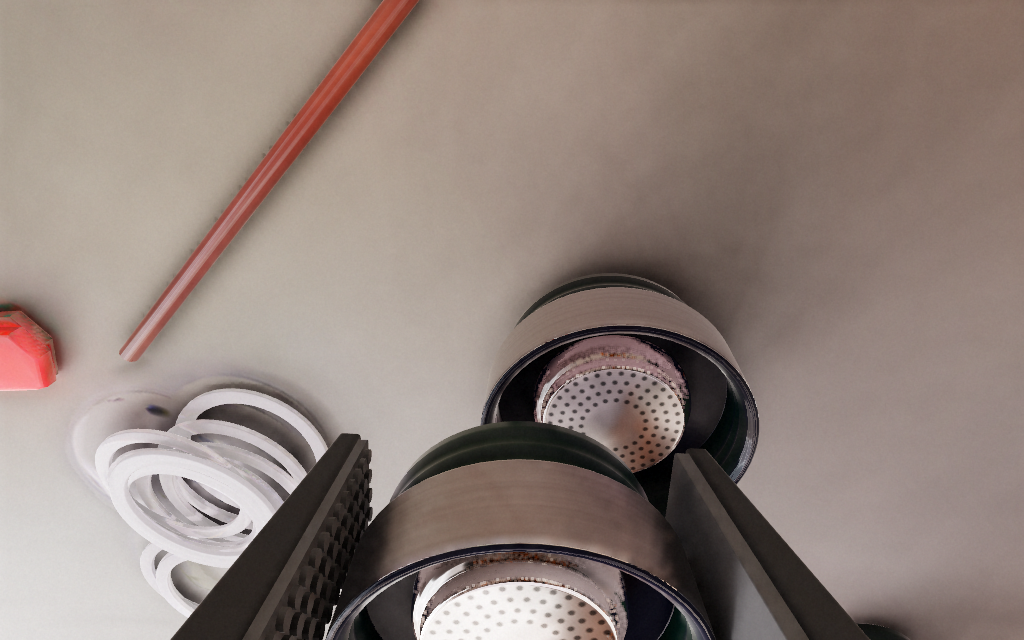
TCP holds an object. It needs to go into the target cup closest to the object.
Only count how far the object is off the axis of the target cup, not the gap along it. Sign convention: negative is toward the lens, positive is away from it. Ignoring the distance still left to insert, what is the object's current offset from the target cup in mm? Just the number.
9.4
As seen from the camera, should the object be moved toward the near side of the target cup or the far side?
near
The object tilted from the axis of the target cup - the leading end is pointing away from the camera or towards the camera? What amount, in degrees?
Away, 5°
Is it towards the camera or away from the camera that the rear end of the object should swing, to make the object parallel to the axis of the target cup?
Away
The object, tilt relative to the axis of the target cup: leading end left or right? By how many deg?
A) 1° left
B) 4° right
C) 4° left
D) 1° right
C
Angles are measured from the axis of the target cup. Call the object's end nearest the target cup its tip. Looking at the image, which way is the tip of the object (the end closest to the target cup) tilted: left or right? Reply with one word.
left
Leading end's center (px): (518, 525)
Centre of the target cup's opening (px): (615, 443)
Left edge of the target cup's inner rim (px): (486, 444)
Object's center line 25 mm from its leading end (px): (519, 625)
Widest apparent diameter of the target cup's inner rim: 265 px
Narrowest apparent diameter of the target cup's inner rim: 198 px
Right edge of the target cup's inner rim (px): (751, 443)
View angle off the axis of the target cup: 43°
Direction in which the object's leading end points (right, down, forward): [0.01, -0.42, 0.91]
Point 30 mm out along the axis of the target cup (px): (630, 548)
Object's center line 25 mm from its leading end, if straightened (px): (511, 632)
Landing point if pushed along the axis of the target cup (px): (522, 471)
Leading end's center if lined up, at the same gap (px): (623, 497)
